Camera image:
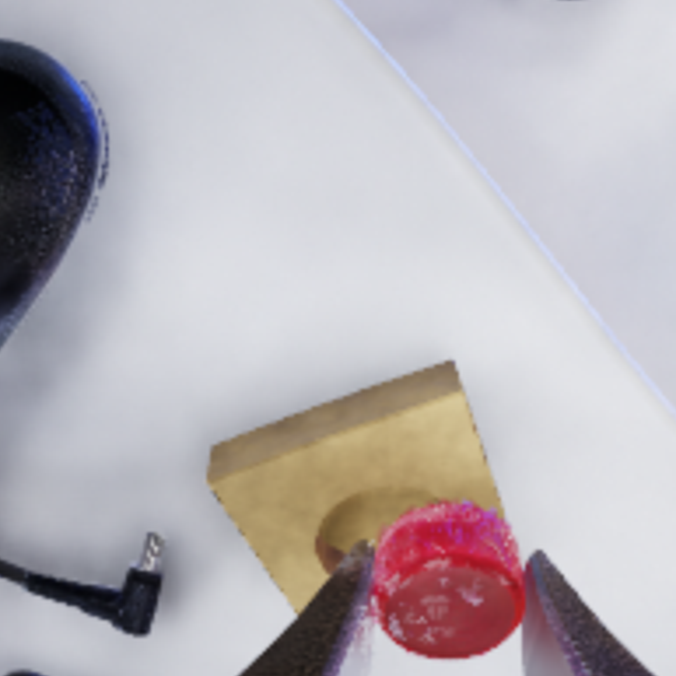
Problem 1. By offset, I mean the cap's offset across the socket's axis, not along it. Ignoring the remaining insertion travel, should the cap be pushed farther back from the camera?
Yes.
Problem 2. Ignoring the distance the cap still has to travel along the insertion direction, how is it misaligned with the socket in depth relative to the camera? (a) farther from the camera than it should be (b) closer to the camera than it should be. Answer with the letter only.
b
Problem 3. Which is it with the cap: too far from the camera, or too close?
Too close to the camera, 10.3 mm.
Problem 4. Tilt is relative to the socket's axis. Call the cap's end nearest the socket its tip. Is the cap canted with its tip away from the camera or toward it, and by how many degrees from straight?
Tip away from the camera, 4°
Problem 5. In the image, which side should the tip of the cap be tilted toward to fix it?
Left
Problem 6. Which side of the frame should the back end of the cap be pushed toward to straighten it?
Right
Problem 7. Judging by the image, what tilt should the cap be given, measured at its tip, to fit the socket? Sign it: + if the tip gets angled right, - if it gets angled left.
-6°
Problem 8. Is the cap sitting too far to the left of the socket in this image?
No
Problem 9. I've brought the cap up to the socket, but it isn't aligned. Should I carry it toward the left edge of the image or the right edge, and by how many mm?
The left edge, 13.1 mm
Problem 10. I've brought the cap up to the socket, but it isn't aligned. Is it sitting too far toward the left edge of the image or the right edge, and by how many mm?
The right edge, 13.1 mm
